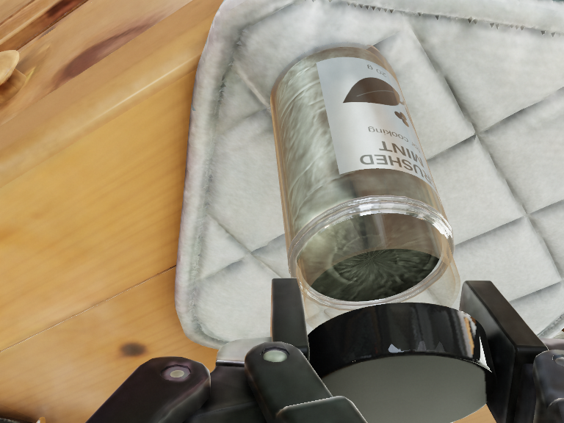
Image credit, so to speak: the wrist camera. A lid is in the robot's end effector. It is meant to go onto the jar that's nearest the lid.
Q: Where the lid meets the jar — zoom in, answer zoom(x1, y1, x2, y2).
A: zoom(240, 143, 520, 423)
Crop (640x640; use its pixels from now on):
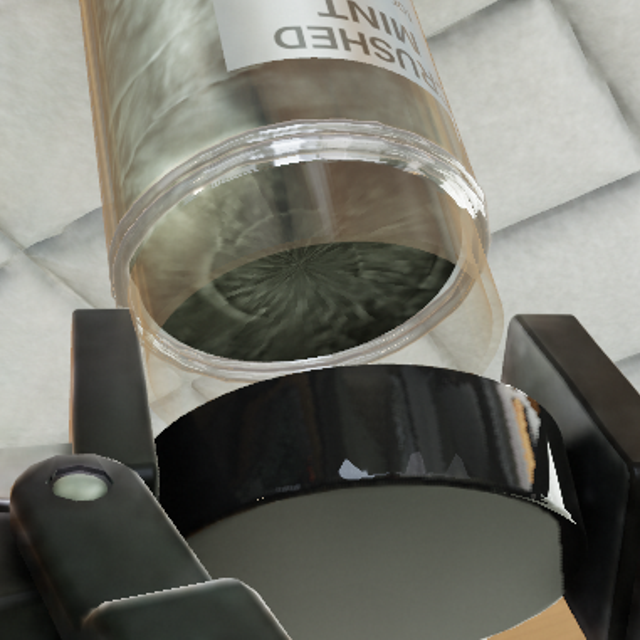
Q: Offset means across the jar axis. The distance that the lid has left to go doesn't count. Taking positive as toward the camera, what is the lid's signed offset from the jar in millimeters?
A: -5.5 mm
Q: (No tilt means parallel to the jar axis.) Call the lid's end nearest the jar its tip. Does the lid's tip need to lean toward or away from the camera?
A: It needs to lean away from the camera.
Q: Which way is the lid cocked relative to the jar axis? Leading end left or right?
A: right
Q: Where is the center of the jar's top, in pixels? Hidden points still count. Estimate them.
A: (320, 355)
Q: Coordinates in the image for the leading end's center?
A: (345, 473)
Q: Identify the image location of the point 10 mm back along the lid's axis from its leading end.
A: (358, 563)
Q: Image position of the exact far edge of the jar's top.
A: (341, 450)
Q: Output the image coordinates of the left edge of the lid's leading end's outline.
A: (138, 500)
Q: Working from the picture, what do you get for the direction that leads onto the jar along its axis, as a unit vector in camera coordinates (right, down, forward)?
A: [-0.08, -0.72, 0.69]
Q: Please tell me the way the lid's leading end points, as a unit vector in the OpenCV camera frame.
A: [-0.02, -0.77, 0.64]
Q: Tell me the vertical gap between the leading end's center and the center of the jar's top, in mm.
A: 11.7 mm
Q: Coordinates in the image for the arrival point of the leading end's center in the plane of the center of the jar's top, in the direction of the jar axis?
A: (324, 383)
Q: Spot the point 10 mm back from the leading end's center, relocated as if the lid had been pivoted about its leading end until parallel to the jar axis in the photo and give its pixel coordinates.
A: (365, 559)
